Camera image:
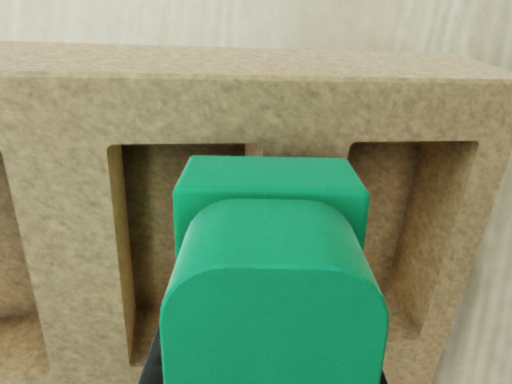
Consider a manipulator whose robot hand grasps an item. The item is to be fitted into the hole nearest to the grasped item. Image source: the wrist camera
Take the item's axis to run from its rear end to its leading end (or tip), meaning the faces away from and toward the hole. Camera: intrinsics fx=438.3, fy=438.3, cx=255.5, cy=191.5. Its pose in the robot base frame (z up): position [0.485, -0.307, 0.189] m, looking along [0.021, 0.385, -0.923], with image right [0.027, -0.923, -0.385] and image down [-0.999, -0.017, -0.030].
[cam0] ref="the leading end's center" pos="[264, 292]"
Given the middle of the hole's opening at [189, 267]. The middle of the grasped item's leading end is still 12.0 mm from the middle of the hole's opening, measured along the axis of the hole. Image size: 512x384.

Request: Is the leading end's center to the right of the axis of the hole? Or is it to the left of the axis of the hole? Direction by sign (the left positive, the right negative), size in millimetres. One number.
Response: -16
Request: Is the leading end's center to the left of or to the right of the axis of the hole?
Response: right
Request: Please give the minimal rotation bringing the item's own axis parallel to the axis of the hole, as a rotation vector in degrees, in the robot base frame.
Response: [10, -7, 1]
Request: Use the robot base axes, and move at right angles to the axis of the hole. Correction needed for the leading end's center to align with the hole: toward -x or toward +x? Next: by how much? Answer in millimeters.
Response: 2 mm -x
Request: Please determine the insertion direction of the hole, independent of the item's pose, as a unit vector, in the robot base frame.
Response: [0.48, 0.50, -0.72]
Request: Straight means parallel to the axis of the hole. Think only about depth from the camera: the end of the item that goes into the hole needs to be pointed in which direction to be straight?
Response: Toward the camera
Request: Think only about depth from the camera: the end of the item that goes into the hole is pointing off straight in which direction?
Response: Away from the camera
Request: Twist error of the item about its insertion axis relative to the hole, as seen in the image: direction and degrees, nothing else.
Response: counterclockwise 2°
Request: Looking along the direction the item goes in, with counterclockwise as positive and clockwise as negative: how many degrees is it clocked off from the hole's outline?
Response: 2°
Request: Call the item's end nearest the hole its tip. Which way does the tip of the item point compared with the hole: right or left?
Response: Right
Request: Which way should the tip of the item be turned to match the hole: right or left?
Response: Left
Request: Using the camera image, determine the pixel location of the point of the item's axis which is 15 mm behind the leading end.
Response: [265, 337]
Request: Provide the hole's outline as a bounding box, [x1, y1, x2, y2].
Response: [105, 142, 263, 367]
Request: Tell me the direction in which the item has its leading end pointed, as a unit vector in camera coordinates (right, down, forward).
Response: [0.01, -0.36, 0.93]
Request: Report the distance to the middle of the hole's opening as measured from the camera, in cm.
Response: 10.8 cm
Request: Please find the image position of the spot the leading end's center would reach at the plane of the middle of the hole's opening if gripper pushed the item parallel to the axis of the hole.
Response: [255, 260]
